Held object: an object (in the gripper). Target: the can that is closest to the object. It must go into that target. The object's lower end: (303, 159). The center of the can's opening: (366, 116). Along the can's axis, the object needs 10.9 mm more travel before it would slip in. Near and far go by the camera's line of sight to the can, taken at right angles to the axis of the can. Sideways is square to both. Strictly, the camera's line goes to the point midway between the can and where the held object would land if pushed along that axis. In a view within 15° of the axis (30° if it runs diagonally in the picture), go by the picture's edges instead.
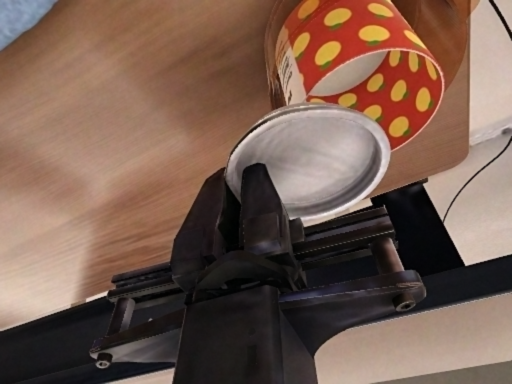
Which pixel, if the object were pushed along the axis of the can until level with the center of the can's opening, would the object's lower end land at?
(298, 140)
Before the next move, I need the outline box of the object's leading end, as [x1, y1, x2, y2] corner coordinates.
[233, 101, 373, 201]
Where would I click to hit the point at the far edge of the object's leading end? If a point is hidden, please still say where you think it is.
(321, 196)
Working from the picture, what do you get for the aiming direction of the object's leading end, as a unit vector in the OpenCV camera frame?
[-0.08, -0.78, 0.62]
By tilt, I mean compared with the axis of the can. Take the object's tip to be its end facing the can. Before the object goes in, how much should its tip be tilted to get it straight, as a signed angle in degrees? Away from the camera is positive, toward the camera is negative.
-3.2°
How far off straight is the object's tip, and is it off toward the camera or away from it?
3.2°, away from the camera
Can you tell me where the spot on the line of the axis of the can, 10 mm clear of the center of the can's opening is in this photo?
(374, 133)
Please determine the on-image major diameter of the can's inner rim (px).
157 px
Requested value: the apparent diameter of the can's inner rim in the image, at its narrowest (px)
98 px
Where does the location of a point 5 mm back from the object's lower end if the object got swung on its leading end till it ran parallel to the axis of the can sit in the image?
(305, 168)
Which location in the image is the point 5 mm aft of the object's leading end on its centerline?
(305, 168)
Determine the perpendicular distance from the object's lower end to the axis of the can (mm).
30.1 mm
